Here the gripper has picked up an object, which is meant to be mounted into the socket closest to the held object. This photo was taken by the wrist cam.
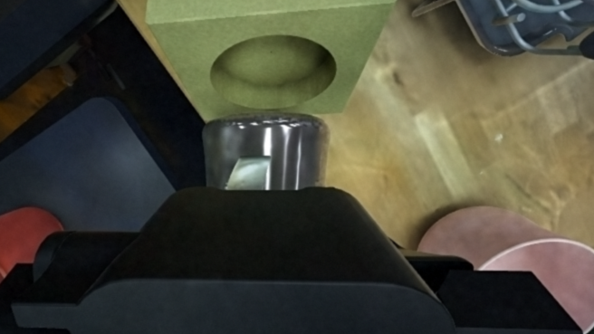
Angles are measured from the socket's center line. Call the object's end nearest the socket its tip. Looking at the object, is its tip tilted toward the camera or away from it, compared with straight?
toward
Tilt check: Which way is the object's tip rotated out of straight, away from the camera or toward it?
The tip is rotated 14.5° toward the camera.
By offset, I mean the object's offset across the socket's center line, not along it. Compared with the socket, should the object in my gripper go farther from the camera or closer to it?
It should go farther from the camera.
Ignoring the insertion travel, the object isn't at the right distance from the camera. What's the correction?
Move it farther from the camera.
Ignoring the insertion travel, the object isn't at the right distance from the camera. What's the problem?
It's too close to the camera.
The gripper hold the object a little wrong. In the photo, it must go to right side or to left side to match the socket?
Right side
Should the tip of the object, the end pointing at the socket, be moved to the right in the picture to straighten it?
No
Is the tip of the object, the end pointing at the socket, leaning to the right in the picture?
Yes
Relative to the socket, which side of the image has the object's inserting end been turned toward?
Right
